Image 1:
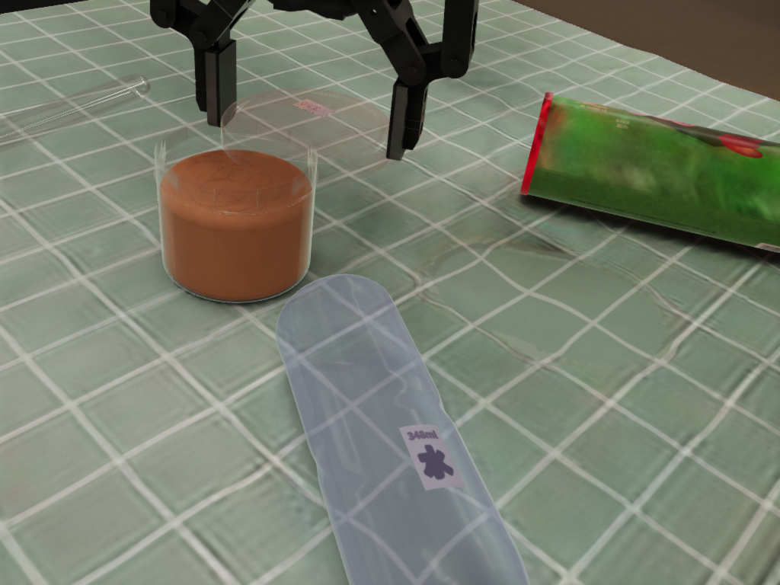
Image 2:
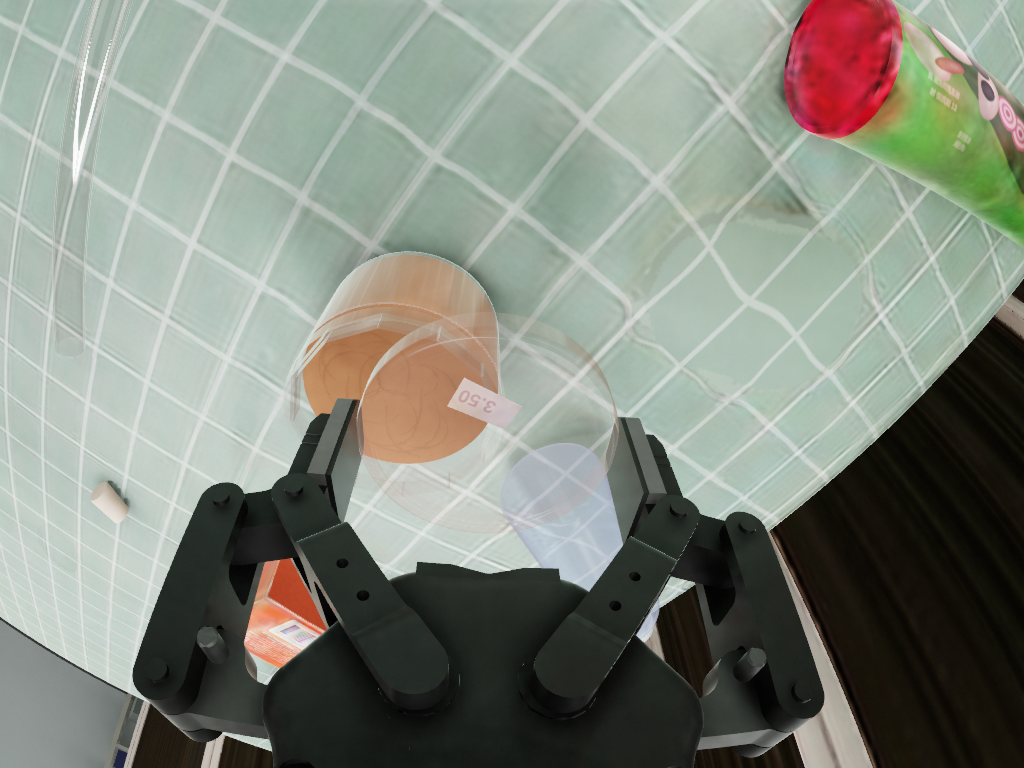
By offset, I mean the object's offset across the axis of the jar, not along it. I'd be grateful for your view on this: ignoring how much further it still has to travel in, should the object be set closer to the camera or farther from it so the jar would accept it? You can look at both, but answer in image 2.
farther

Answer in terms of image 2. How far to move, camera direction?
9.5 mm away from the camera.

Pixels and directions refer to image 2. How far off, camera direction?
9.5 mm too close to the camera.

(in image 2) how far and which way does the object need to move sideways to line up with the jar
32.5 mm left

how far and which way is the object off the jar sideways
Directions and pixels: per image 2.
32.5 mm right

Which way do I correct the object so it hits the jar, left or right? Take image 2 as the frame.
left
